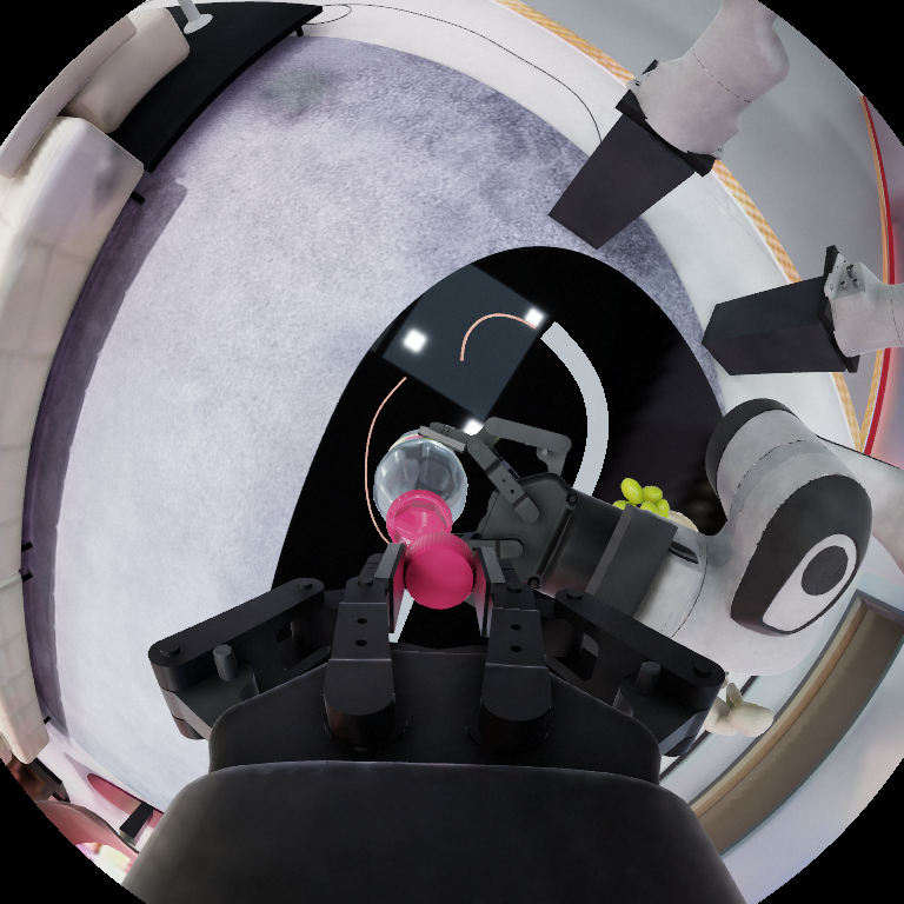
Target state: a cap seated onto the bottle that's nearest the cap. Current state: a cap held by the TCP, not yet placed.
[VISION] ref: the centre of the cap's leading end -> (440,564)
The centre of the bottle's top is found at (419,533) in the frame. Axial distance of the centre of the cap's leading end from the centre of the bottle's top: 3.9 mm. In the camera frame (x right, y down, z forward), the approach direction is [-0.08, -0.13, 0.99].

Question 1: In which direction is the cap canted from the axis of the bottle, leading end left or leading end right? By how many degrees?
Right, 4 degrees
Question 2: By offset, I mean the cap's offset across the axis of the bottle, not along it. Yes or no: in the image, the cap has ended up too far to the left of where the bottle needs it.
No
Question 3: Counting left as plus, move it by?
8 mm
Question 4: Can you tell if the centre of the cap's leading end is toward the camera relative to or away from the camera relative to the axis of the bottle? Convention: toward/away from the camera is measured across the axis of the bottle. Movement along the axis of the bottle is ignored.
Away
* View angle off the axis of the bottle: 20 degrees
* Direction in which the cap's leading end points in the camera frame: [-0.01, -0.11, 0.99]
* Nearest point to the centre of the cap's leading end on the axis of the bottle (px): (419,536)
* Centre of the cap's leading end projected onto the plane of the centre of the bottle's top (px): (439,560)
